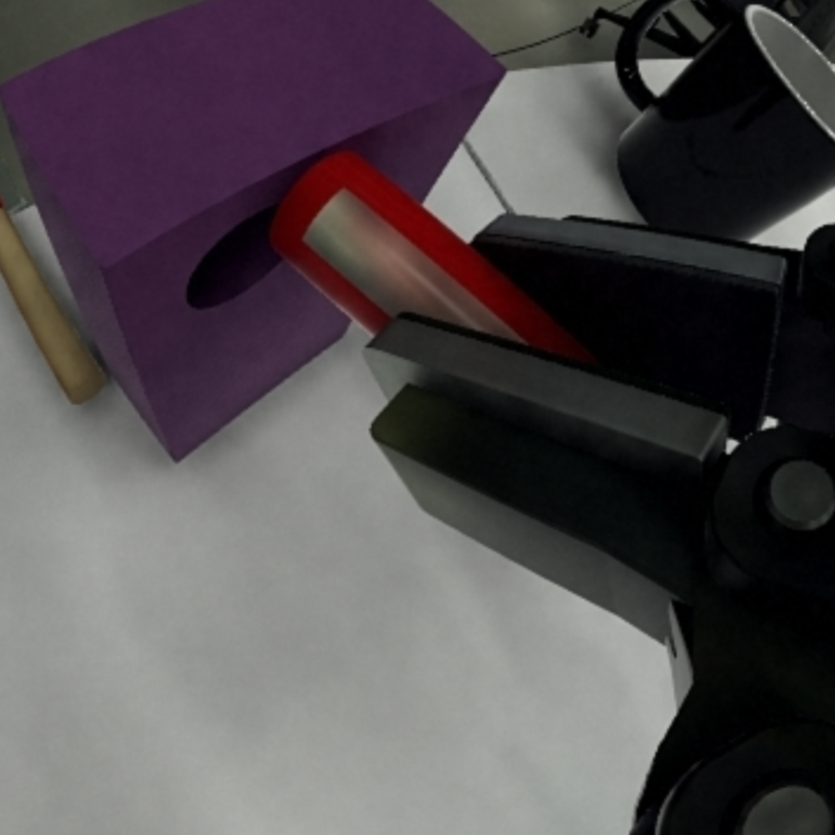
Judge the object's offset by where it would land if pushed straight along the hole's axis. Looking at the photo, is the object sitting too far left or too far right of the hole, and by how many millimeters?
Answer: Too far right, 11 mm
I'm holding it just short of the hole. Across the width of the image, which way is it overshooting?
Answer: To the right.
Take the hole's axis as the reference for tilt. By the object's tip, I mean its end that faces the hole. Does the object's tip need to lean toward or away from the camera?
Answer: It needs to lean toward the camera.
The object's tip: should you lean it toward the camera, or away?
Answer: toward
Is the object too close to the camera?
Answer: Yes.
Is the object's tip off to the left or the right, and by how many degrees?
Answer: The left, 8°
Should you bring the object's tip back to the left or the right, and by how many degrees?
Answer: The right, 8°
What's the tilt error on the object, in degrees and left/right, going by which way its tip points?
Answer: 8° left
